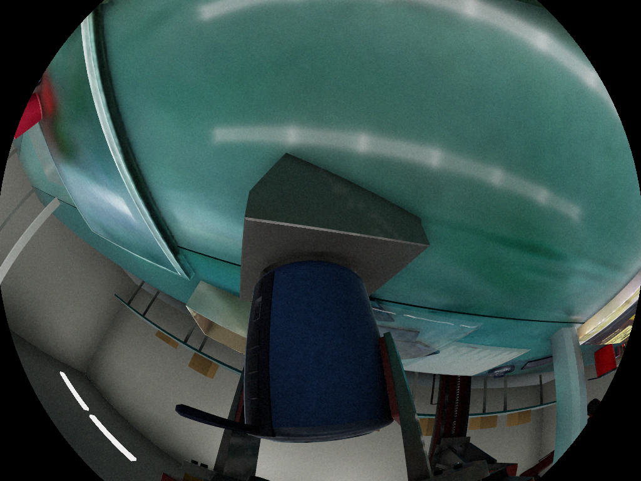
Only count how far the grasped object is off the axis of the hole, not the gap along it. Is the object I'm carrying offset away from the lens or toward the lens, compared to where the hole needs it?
It's offset toward the lens.

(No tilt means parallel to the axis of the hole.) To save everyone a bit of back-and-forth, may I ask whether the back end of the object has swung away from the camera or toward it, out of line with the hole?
Toward

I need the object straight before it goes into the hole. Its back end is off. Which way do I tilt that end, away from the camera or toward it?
Away from the camera.

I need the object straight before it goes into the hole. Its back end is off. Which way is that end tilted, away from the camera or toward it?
Toward the camera.
